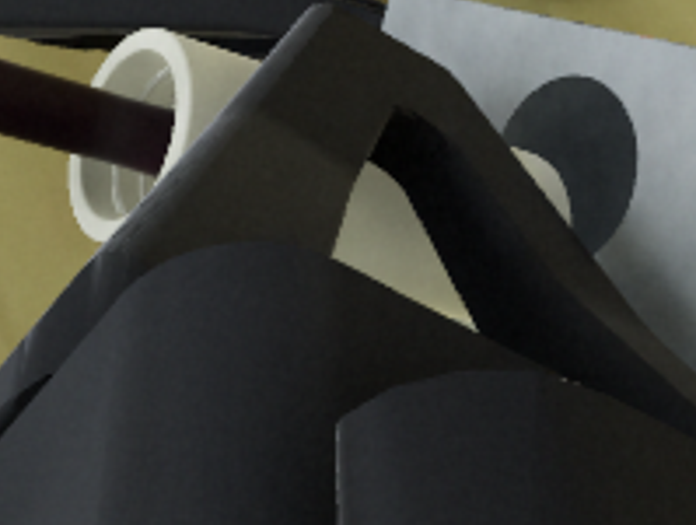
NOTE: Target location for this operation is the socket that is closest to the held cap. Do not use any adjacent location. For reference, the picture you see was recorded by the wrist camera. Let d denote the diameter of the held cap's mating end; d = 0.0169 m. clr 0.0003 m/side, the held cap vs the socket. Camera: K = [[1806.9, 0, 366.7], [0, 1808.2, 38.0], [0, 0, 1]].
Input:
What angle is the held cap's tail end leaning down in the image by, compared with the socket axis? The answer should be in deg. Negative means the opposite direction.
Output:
-2.9

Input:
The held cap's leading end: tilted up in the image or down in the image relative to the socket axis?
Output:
Down

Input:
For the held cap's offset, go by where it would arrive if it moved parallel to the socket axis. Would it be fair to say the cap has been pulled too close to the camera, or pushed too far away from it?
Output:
pushed

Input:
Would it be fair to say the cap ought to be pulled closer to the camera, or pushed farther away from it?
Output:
pulled

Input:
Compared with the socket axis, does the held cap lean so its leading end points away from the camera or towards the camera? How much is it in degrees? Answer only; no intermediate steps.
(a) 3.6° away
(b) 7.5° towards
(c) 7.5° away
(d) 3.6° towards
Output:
d

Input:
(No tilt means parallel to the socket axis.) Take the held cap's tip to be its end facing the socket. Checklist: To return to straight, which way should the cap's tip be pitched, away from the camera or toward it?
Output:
The tip should be pitched 3.6° away from the camera.

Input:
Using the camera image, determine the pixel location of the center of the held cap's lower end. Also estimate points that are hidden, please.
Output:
(509, 239)

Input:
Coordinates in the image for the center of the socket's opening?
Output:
(561, 171)

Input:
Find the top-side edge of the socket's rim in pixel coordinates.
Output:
(582, 75)

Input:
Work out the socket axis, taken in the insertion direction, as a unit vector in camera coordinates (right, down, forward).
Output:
[0.74, 0.21, 0.64]

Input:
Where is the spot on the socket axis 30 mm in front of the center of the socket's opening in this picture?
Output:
(304, 109)

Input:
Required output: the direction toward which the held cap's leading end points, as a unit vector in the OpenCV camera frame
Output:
[0.77, 0.26, 0.58]

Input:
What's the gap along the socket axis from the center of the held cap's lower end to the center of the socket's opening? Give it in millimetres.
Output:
2 mm

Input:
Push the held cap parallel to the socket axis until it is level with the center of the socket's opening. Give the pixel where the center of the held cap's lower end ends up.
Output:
(521, 241)
